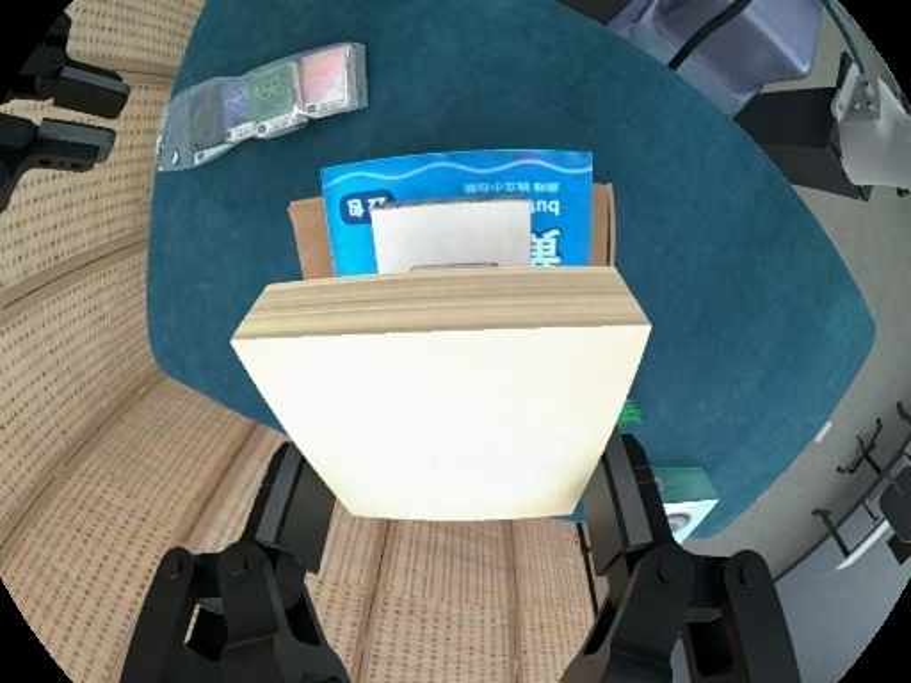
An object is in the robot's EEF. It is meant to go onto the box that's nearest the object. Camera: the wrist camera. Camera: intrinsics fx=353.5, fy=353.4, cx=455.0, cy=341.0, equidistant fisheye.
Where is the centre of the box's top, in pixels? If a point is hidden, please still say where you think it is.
[456, 323]
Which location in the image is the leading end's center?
[449, 400]
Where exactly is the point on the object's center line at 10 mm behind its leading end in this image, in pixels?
[447, 432]
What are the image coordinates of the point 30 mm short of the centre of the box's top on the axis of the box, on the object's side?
[453, 356]
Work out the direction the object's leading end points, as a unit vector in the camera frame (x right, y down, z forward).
[0.03, -0.65, 0.76]
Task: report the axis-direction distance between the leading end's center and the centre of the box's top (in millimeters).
75.3
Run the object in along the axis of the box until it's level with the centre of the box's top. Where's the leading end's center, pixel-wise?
[459, 297]
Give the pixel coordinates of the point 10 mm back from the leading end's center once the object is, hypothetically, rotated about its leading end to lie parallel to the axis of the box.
[446, 426]
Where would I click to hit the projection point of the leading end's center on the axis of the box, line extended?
[445, 437]
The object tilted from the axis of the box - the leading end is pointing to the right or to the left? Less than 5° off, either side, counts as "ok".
ok
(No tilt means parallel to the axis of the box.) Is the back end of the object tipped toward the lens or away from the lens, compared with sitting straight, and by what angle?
Away from the lens, 13°
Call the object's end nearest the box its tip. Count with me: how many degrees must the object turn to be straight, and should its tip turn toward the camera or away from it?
13 degrees, away from the camera.
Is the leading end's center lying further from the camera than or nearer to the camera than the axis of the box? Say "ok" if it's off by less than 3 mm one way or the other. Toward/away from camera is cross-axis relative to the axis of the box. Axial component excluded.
nearer
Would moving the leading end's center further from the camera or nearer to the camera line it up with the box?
further
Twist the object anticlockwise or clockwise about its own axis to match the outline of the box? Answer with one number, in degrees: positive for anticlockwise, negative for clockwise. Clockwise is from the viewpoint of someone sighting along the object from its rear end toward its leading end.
-1
